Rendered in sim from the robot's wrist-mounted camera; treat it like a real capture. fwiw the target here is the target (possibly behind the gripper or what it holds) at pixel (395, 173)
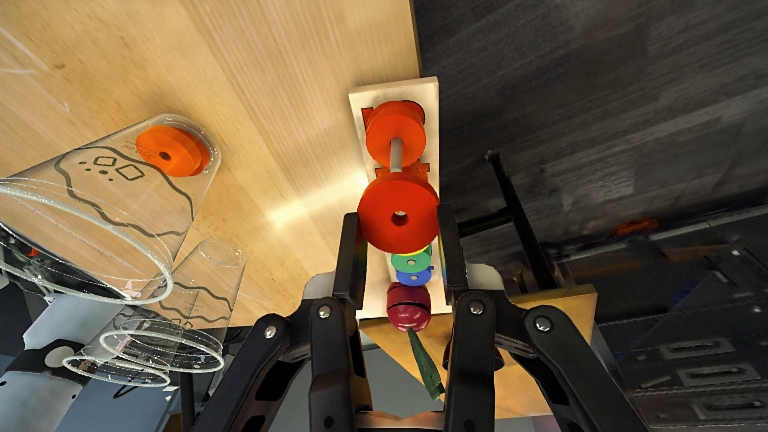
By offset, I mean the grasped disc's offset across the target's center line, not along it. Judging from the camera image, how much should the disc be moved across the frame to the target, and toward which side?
2.1 mm toward the left
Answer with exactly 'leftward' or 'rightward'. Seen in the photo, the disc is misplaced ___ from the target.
rightward
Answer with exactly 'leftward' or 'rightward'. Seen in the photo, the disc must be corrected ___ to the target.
leftward
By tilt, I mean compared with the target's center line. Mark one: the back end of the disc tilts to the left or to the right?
left
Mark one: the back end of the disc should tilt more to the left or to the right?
right
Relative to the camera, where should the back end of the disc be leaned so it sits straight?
Away from the camera
